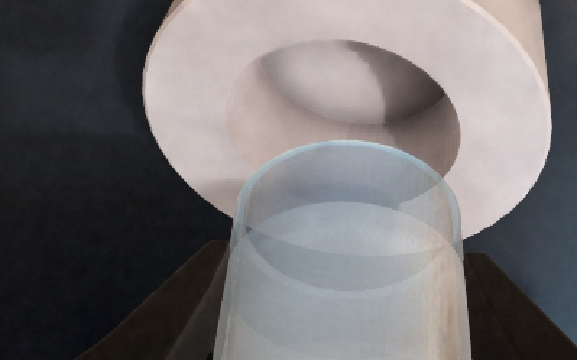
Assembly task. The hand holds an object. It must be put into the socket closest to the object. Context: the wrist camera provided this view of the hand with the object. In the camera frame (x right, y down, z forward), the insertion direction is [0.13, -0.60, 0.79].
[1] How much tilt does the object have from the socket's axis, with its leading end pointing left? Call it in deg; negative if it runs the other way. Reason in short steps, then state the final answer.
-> Leading end at (347, 223)
20 mm back along its center line: (343, 336)
If it were straight, that would be at (327, 341)
The difference has a component of 14.3 px right
At about 7.38 px/mm, that's 14.3 / 7.38 = 1.9 mm
Its back end leans asin(1.9 / 20) = 5° that way, so its leading end points left
=> 5
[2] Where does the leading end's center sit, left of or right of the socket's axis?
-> right
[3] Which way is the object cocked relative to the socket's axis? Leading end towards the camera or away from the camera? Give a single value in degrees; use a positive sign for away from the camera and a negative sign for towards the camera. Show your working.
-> Leading end at (347, 223)
20 mm back along its center line: (343, 336)
If it were straight, that would be at (327, 341)
The difference has a component of 7.2 px towards the camera
At about 3.98 px/mm, that's 7.2 / 3.98 = 1.8 mm
Its back end leans asin(1.8 / 20) = 5° that way, so its leading end points away from the camera
=> 5
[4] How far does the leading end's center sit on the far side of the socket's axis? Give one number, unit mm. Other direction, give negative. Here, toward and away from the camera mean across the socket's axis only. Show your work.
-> Leading end at (347, 223), socket at (341, 131)
Gap along the axis ≈ 12.2 mm
Pushed straight in, it lands at (357, 164)
Its miss has a component of 30.0 px away from the camera
Scale that way ≈ 4.15 px/mm
Offset = 30.0 / 4.15 = 7.2 mm
=> 7.2
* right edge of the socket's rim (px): (458, 152)
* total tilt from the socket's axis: 8°
